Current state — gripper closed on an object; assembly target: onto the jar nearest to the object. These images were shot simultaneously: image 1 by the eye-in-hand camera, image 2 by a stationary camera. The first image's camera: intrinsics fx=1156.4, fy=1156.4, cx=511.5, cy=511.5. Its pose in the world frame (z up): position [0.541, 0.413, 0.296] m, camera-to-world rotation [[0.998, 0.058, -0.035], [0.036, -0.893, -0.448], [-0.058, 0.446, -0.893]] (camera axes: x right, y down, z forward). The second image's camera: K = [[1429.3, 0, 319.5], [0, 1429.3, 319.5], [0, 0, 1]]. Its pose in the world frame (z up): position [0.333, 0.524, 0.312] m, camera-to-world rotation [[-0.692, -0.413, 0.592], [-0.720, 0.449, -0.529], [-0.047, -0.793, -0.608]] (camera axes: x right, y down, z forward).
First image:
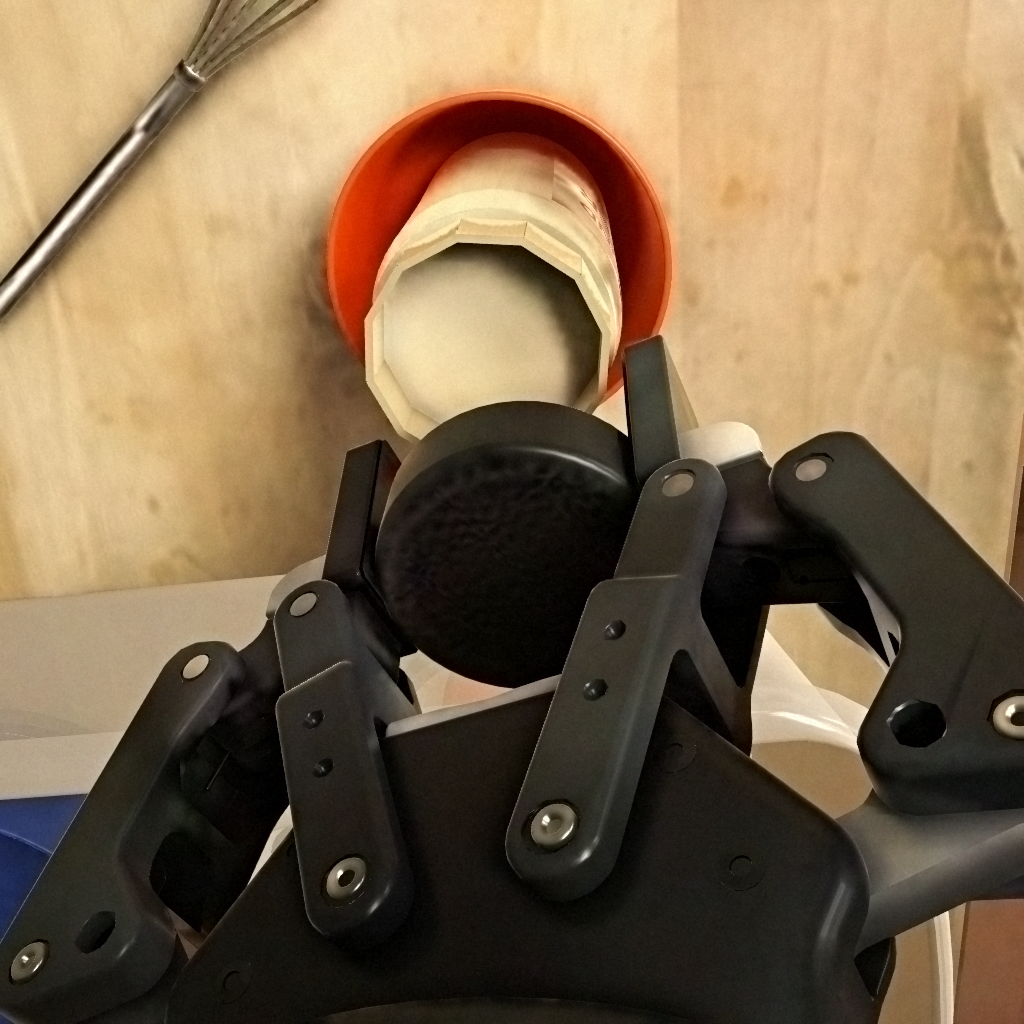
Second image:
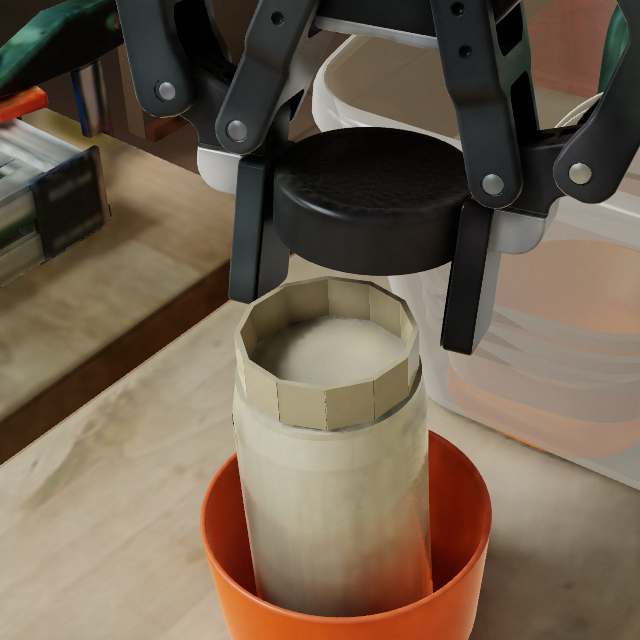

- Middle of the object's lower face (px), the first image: (528, 525)
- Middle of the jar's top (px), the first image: (486, 358)
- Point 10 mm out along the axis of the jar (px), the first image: (482, 378)
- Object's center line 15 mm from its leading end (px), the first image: (524, 578)
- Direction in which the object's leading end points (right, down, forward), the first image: [0.06, -0.56, 0.83]
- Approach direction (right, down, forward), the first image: [0.06, -0.45, 0.89]
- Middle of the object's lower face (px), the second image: (373, 226)
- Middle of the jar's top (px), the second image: (326, 329)
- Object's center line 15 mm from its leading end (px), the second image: (378, 169)
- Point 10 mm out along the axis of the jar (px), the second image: (324, 295)
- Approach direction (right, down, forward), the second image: [0.05, 0.79, 0.61]
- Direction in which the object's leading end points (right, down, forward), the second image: [-0.04, 0.85, 0.53]
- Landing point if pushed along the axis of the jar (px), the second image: (375, 268)
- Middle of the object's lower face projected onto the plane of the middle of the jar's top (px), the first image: (531, 493)

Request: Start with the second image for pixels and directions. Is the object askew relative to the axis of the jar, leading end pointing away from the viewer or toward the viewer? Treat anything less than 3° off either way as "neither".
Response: Toward

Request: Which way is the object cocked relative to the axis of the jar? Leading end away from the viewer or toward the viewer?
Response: Toward

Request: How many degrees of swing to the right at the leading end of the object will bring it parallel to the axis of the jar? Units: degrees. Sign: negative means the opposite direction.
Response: 5

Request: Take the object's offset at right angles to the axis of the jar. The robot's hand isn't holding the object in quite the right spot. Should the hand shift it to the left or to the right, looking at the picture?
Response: It should shift it to the left.

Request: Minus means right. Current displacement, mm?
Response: -12 mm

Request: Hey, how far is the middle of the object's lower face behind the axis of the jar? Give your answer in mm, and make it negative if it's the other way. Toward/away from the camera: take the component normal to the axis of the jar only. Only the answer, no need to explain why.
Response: 24

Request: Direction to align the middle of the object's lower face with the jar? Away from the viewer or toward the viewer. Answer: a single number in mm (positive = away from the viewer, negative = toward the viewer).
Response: -24

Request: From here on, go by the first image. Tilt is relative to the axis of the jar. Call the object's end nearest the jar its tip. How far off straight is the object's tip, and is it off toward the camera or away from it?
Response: 7°, toward the camera

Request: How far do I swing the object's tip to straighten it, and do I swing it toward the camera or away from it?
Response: 7°, away from the camera
